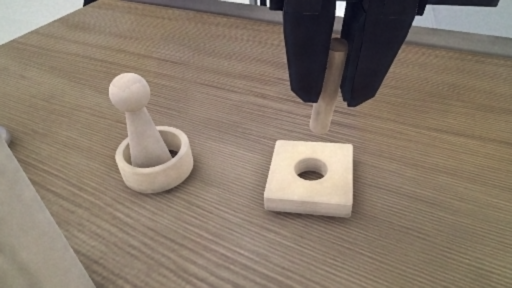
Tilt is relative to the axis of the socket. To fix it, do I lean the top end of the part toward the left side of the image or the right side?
Left side
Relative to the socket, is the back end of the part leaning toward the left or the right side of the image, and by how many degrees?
Toward the right side, 7 degrees
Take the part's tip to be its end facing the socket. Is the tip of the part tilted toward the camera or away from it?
away
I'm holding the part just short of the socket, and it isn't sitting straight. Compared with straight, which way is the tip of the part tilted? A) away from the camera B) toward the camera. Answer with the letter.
A
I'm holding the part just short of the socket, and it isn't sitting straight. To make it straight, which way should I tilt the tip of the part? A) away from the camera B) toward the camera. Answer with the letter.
B
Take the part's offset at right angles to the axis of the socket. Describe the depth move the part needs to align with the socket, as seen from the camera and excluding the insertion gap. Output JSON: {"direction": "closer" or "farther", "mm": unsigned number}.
{"direction": "farther", "mm": 7}
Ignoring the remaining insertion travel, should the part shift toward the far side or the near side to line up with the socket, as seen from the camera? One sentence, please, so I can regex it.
It should shift toward the far side.
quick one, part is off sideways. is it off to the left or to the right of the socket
to the right
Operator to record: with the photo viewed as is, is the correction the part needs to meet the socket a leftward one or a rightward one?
Leftward
